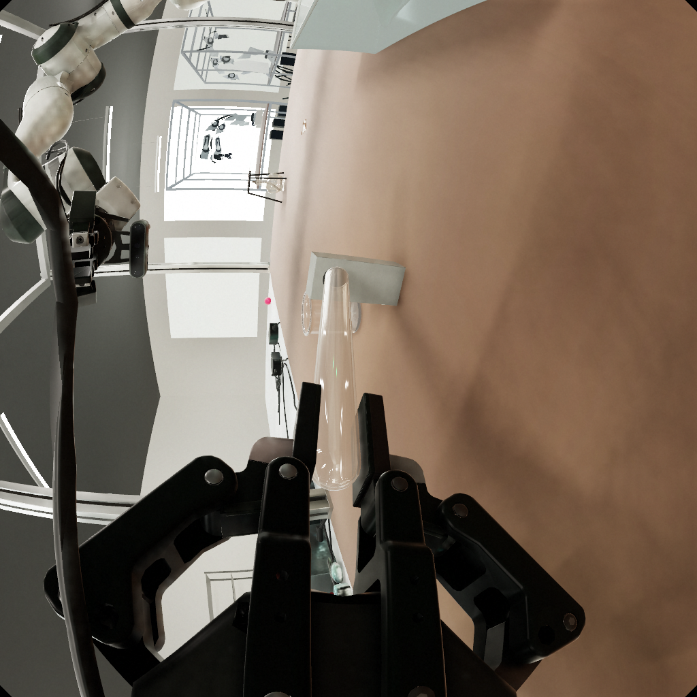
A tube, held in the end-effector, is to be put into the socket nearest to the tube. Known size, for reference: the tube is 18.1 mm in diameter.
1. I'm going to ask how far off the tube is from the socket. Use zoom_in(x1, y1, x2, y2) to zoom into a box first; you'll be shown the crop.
zoom_in(300, 230, 400, 330)
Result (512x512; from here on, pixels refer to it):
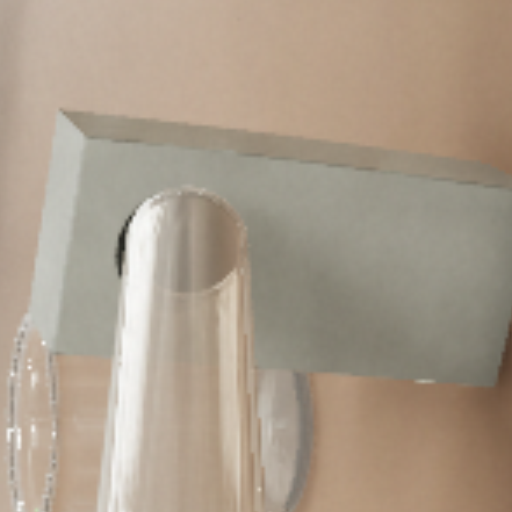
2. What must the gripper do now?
Tilt the tube's back end 15° right and 4° up in the image, pivoting on its leading end. Move the tube 0.6 mm left and 2.0 mm down in the image. Then slide it straight in.
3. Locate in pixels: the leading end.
(186, 243)
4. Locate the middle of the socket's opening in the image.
(178, 251)
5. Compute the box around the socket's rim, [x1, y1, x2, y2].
[116, 190, 239, 311]
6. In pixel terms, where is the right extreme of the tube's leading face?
(247, 244)
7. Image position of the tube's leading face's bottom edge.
(187, 299)
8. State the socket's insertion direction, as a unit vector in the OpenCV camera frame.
[-0.29, -0.45, 0.84]
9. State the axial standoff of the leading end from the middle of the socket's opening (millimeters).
2.7
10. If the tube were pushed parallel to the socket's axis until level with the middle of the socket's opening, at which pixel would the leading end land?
(182, 238)
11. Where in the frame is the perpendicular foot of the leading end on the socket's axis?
(183, 256)
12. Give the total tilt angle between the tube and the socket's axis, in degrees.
16
